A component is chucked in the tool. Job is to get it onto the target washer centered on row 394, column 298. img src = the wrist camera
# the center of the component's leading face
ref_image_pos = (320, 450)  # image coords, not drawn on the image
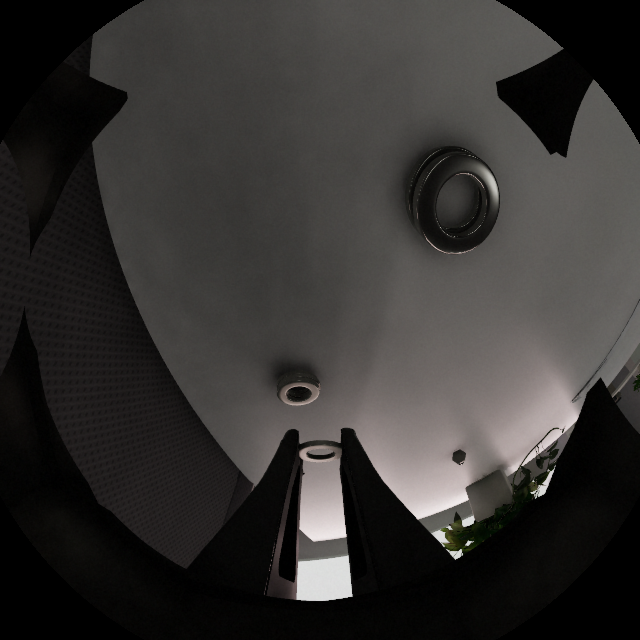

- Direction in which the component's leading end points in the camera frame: [-0.02, -0.61, 0.79]
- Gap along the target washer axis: 27.5 mm
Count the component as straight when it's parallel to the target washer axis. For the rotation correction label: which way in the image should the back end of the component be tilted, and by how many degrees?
Right, 6°
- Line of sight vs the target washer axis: 54°
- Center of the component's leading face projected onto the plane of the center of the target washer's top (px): (312, 395)
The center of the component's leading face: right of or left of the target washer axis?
Right
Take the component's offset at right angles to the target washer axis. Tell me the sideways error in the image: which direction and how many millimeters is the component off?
Right, 6.2 mm
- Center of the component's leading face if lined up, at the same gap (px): (304, 449)
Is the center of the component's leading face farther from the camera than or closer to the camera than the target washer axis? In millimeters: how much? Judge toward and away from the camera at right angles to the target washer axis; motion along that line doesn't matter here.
Farther, 2.1 mm
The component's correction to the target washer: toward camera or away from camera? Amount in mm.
Toward camera, 2.1 mm.
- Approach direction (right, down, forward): [-0.13, -0.60, 0.79]
